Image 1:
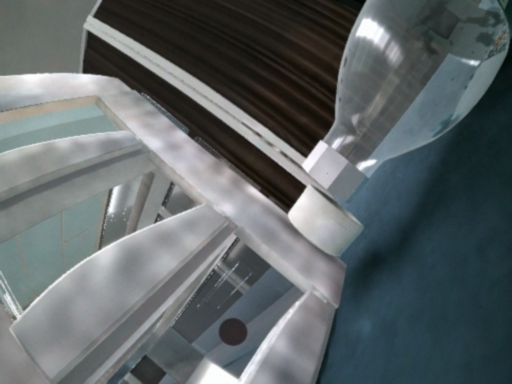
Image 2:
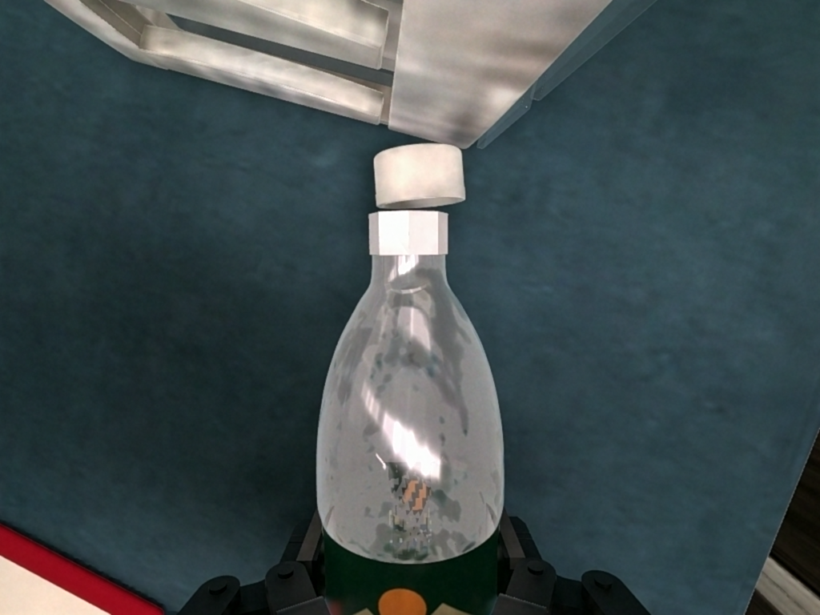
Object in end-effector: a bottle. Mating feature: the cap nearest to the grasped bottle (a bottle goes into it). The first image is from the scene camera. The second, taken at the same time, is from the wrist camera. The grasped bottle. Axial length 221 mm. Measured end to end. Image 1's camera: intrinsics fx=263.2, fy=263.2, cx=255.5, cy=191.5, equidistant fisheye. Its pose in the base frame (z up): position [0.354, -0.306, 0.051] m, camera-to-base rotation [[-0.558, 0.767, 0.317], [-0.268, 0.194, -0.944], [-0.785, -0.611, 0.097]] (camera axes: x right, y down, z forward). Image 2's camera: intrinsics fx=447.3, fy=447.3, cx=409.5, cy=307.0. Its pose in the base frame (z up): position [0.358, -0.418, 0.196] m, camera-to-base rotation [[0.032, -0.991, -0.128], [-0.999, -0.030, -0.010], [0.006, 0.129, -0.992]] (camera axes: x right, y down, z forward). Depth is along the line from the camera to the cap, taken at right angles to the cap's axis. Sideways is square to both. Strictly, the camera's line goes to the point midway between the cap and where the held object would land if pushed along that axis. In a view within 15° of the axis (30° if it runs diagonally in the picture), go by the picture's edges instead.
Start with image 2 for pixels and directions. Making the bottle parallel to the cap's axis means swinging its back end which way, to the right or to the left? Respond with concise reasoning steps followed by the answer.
Leading end at (408, 213)
50 mm back along its center line: (409, 356)
If it were straight, that would be at (419, 357)
The difference has a component of 9.8 px to the left
At about 2.82 px/mm, that's 9.8 / 2.82 = 3.5 mm
Its back end leans asin(3.5 / 50) = 4° that way, so its leading end points to the right
So: right
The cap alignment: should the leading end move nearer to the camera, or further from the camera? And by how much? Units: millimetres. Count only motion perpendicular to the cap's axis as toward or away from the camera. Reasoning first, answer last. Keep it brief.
Image 2: leading end at (408, 213), cap at (420, 203)
Image 1: leading end at (325, 184), cap at (337, 205)
Let g be the gap along the axis, d the offset away from image 2's camera, and s the offset to the right in image 2
s ≈ -4.6 mm
In image 2 it looks 3.0 mm out along the axis: 0.99 g + 0.1 d = 3.0
In image 1 it looks -9.3 mm across the axis (right is positive): 0.98 d - 0.2 s = -9.3
Solving: g = 4.1 mm, d = -10.4 mm
So: 10.4 mm further
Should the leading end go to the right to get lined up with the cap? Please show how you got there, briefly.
Leading end at (408, 213), cap at (420, 203)
Gap along the axis ≈ 4.2 mm
Pushed straight in, it lands at (407, 201)
Its miss has a component of 13.3 px to the left
Scale that way ≈ 2.85 px/mm
Offset = 13.3 / 2.85 = 4.7 mm
So: yes
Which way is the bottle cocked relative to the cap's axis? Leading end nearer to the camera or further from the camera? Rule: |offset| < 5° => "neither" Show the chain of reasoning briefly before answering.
If it were straight, the bottle would be seen about 85° from end-on
It's seen about 86° from end-on
Its back end leans 86 - 85 = 1° further from the camera, so its leading end points nearer to the camera
So: neither
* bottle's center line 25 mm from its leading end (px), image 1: (361, 138)
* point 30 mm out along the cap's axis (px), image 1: (377, 152)
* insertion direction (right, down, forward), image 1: [-0.58, 0.79, 0.21]
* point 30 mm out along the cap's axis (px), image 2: (426, 285)
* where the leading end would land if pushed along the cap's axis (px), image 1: (319, 192)
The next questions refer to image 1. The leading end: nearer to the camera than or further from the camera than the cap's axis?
nearer
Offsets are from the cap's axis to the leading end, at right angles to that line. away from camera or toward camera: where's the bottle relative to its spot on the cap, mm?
toward camera, 6.3 mm
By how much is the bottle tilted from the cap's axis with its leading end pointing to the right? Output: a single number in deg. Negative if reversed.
-2
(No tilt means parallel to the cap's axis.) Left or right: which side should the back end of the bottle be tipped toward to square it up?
Left
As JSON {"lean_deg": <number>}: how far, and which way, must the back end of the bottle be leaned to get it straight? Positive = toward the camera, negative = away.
{"lean_deg": -4}
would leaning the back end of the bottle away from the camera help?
yes
